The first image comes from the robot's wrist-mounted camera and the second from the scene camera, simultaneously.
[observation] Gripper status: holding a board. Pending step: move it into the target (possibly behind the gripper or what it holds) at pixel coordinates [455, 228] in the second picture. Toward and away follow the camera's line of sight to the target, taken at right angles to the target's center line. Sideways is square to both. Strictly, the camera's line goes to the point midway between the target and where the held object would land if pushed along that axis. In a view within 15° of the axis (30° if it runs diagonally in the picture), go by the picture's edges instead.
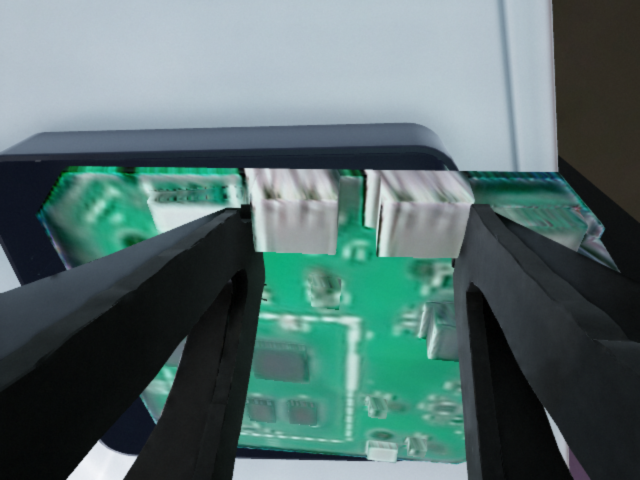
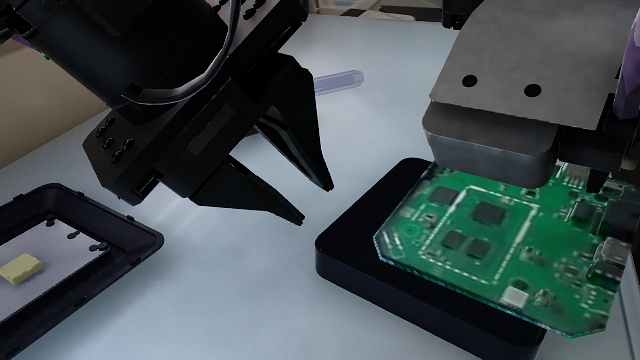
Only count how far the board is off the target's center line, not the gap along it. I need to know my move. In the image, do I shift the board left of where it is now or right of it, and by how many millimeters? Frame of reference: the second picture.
Left of it, 23.0 mm
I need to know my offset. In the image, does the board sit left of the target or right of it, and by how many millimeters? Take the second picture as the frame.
Right of it, 23.0 mm
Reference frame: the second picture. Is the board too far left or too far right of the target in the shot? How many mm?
Right, 23.0 mm
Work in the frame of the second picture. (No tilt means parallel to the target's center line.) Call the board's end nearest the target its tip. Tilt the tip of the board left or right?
Left
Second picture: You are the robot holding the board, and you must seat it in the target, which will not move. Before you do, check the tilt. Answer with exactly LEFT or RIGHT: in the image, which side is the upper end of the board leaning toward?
LEFT
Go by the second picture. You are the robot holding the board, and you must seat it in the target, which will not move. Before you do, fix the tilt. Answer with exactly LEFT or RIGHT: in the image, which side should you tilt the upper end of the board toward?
RIGHT
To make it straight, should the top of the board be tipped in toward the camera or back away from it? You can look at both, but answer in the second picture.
It should be tipped 8 degrees back away from the camera.
